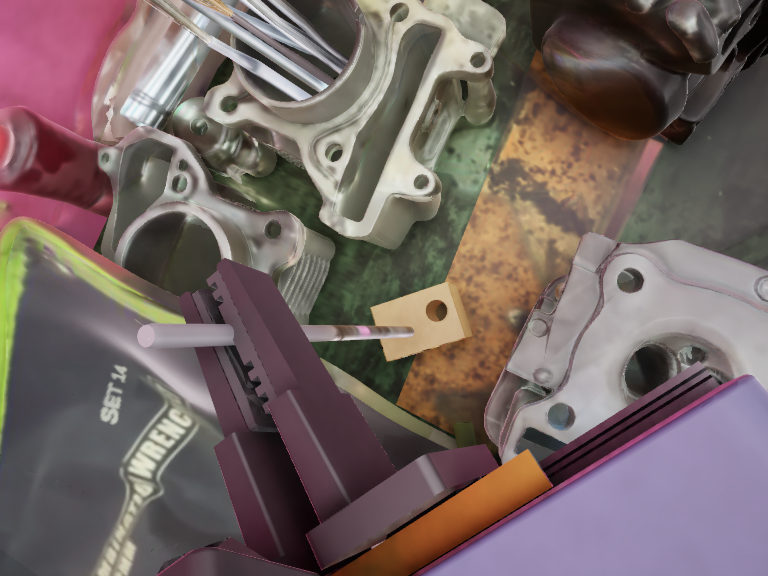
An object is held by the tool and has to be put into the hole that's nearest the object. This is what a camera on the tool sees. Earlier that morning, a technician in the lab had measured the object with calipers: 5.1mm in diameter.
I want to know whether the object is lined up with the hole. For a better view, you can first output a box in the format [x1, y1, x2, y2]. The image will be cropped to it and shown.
[340, 270, 450, 380]
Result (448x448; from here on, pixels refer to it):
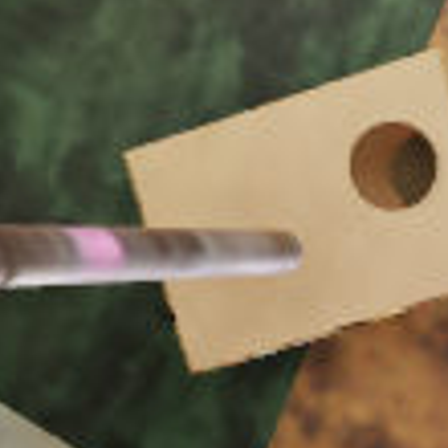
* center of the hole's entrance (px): [392, 165]
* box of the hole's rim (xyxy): [348, 121, 437, 210]
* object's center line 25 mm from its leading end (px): [212, 252]
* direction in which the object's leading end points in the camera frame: [0.34, 0.07, 0.94]
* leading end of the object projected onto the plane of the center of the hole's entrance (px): [321, 249]
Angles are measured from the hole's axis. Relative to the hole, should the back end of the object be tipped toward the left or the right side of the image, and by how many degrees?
Toward the right side, 6 degrees
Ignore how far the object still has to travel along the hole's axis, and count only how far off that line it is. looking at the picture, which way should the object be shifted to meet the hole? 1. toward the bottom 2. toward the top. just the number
2
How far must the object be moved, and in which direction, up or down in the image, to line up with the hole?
10.2 mm up
